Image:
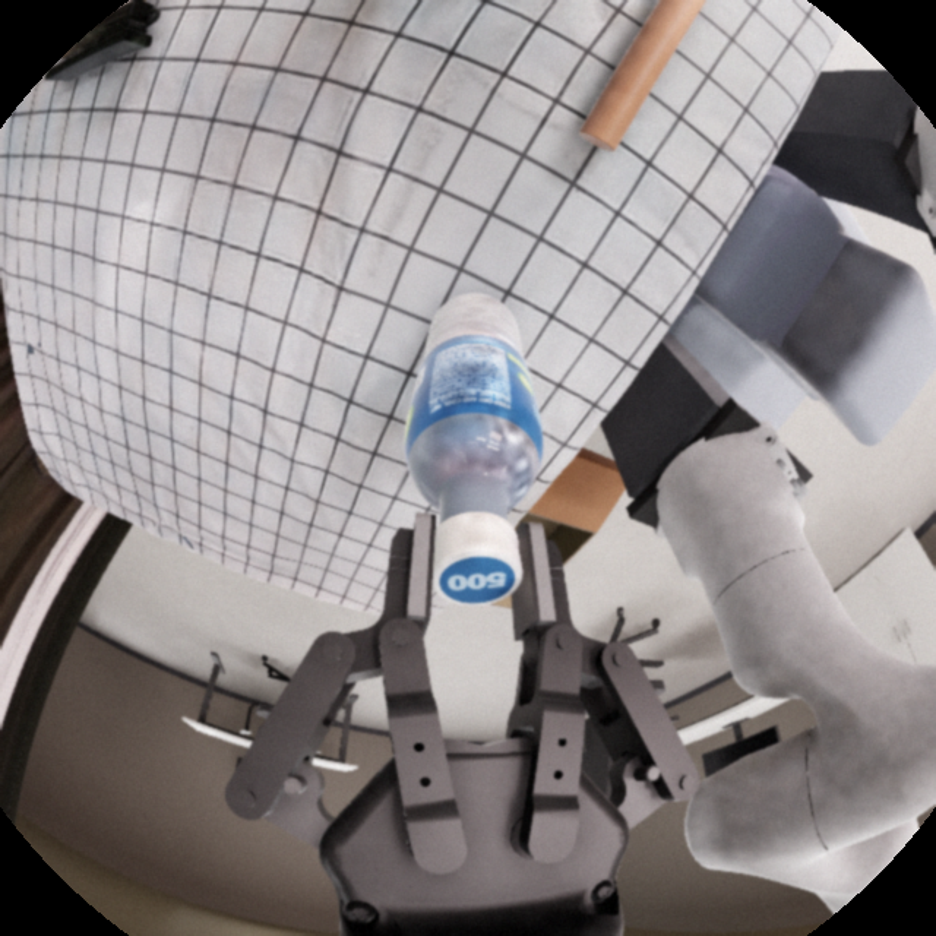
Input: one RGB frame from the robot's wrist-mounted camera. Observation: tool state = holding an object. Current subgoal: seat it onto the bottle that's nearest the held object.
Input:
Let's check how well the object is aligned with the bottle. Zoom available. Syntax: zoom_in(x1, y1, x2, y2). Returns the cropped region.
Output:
zoom_in(390, 470, 550, 630)
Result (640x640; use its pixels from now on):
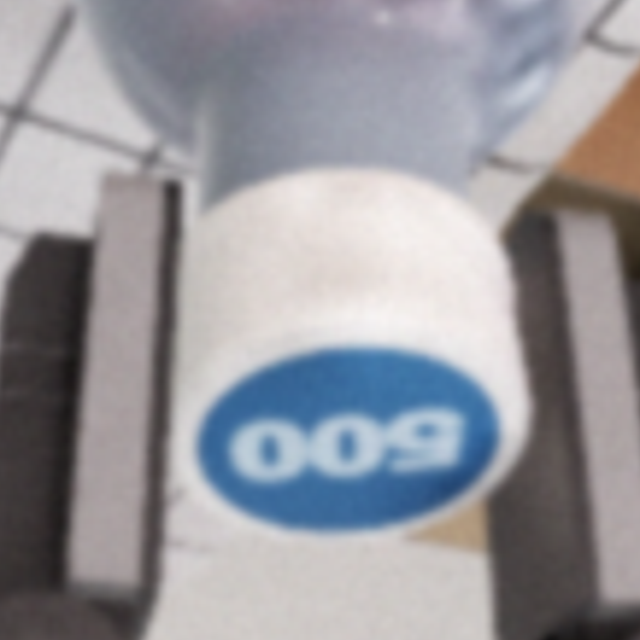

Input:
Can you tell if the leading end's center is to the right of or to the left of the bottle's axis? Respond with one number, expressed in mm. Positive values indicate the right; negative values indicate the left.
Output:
0.1

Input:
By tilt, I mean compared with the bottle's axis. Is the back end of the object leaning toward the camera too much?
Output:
Yes

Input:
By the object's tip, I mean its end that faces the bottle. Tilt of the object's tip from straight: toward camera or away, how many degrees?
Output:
Away, 6°
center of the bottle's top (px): [333, 261]
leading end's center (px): [334, 296]
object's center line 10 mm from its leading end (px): [342, 381]
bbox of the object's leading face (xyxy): [157, 166, 508, 407]
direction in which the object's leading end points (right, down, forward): [-0.06, -0.58, 0.81]
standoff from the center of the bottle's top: 3.7 mm
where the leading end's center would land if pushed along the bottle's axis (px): [334, 264]
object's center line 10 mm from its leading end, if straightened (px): [333, 388]
